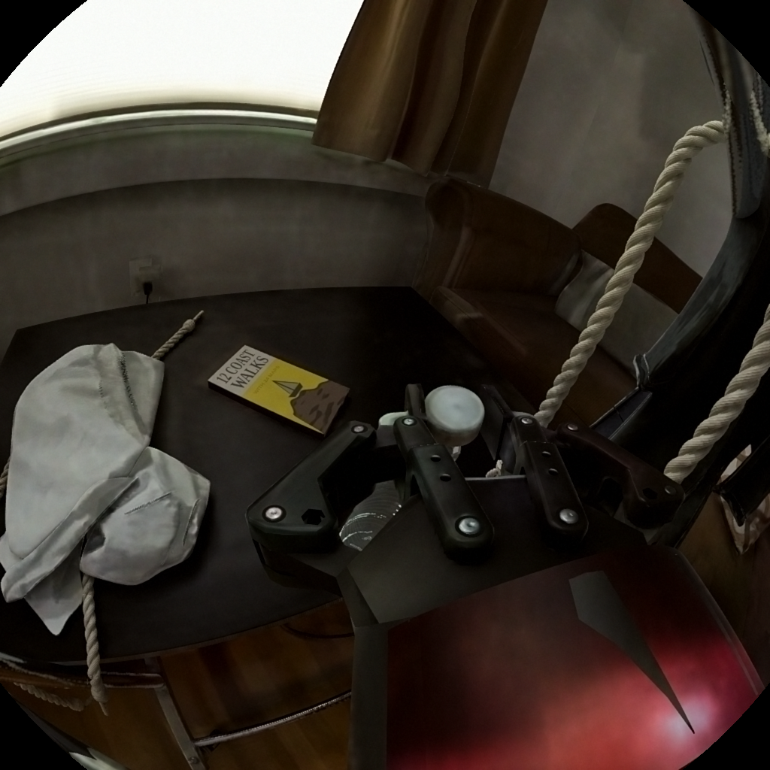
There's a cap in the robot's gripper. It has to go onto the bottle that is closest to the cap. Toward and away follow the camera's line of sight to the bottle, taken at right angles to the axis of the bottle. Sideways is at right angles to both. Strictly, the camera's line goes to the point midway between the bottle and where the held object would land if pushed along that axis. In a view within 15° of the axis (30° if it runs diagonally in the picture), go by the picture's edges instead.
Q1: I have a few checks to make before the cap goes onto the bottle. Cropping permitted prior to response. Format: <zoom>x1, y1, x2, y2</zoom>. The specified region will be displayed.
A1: <zoom>390, 400, 510, 520</zoom>
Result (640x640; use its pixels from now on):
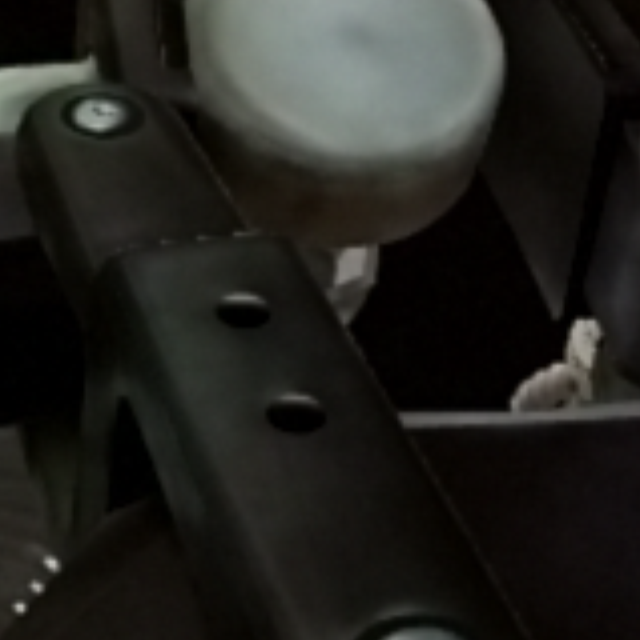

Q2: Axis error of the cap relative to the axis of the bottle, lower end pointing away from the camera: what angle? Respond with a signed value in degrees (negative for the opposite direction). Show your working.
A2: Lower end at x=325, y=117
10 mm back along its center line: x=340, y=49
If it were straight, that would be at x=368, y=44
The difference has a component of 14.8 px closer to the camera
At about 7.01 px/mm, that's 14.8 / 7.01 = 2.1 mm
Its tail end leans asin(2.1 / 10) = 12° that way, so its lower end points farther from the camera
Answer: 12

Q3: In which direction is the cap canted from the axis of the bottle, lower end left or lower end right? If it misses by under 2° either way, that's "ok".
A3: Right

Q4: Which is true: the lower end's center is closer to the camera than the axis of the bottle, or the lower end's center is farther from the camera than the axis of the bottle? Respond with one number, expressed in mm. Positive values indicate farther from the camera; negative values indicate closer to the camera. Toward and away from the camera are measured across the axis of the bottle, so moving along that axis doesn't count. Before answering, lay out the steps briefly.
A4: Lower end at x=325, y=117, bottle at x=277, y=213
Gap along the axis ≈ 18.8 mm
Pushed straight on, it lands at x=250, y=240
Its miss has a component of 36.9 px closer to the camera
Scale that way ≈ 7.0 px/mm
Offset = 36.9 / 7.0 = 5.3 mm
Answer: -5.3

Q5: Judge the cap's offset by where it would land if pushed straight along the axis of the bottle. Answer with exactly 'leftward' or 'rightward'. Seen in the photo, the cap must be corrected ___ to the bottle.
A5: rightward

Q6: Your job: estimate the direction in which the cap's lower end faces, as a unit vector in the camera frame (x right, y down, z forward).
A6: [0.01, 0.69, 0.73]

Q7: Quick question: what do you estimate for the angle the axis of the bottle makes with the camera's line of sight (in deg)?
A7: 46°

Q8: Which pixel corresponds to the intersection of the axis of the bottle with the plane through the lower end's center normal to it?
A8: x=351, y=91
